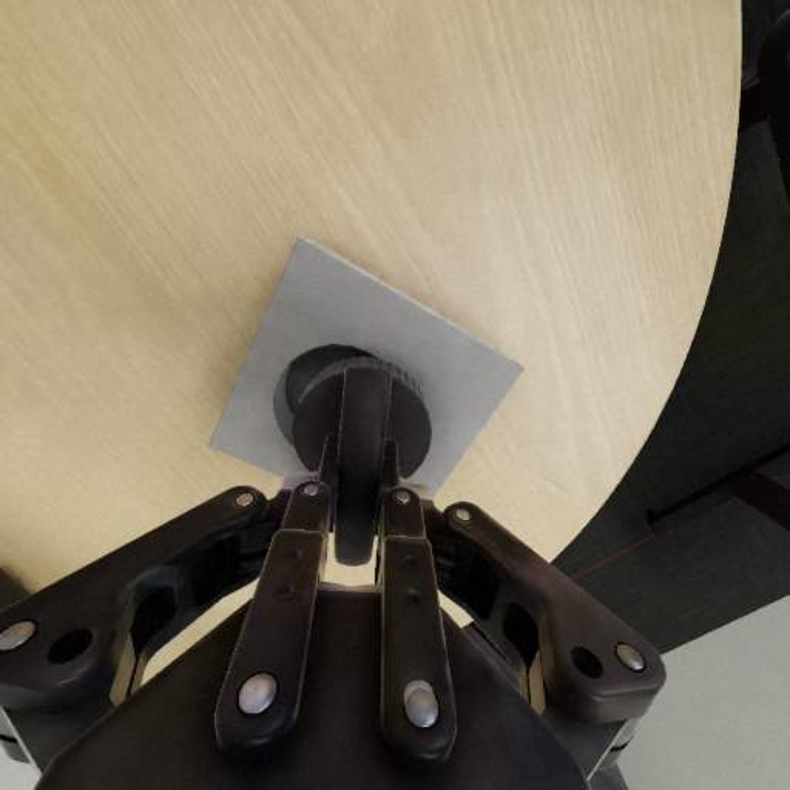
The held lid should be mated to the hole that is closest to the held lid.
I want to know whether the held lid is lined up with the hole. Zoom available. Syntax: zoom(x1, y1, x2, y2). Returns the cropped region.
zoom(180, 250, 530, 600)
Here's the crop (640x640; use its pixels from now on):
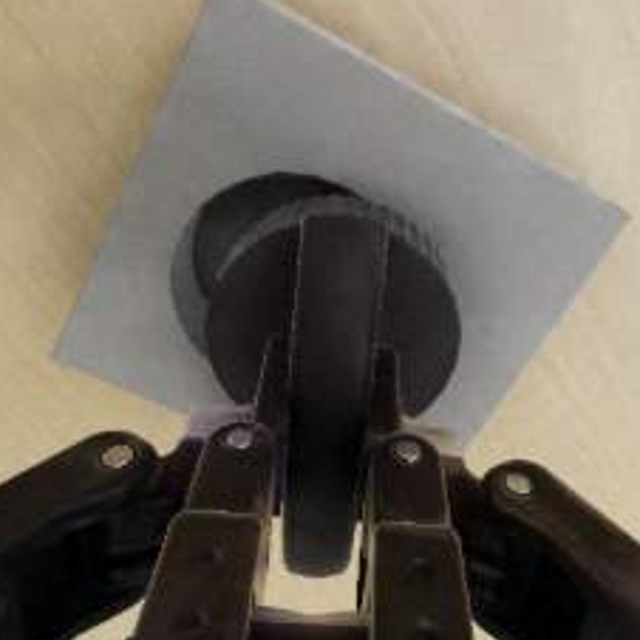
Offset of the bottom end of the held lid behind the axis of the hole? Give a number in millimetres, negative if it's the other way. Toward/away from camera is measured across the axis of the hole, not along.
0.6
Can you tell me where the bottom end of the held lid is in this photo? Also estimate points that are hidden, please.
[337, 306]
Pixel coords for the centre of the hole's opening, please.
[291, 289]
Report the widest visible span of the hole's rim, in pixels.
241
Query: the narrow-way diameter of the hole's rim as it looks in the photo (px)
219
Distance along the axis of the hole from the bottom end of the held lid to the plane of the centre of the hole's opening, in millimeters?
5.0 mm
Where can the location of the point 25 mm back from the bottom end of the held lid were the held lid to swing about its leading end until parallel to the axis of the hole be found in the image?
[333, 346]
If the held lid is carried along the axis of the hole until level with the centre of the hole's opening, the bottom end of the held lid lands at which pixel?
[337, 299]
